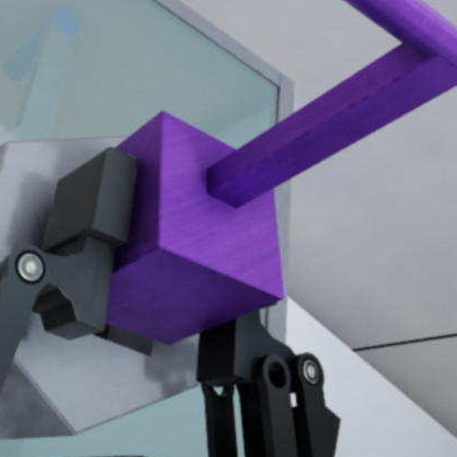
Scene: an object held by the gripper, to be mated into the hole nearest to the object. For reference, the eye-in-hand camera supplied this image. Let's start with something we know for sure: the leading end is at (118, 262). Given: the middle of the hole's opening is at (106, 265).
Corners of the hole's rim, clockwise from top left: (62, 176), (167, 228), (150, 356), (31, 310)
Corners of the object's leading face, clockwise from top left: (69, 182), (170, 227), (169, 345), (53, 306)
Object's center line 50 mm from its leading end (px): (286, 165)
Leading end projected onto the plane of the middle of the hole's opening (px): (108, 265)

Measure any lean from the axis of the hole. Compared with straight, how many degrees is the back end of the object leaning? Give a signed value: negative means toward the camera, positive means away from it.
+3°

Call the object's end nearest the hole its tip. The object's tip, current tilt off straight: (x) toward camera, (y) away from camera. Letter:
x

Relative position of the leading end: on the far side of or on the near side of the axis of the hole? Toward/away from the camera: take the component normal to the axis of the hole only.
Far side

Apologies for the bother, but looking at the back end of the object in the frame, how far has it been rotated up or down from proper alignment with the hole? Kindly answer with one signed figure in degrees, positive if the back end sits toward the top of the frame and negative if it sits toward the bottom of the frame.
+6°
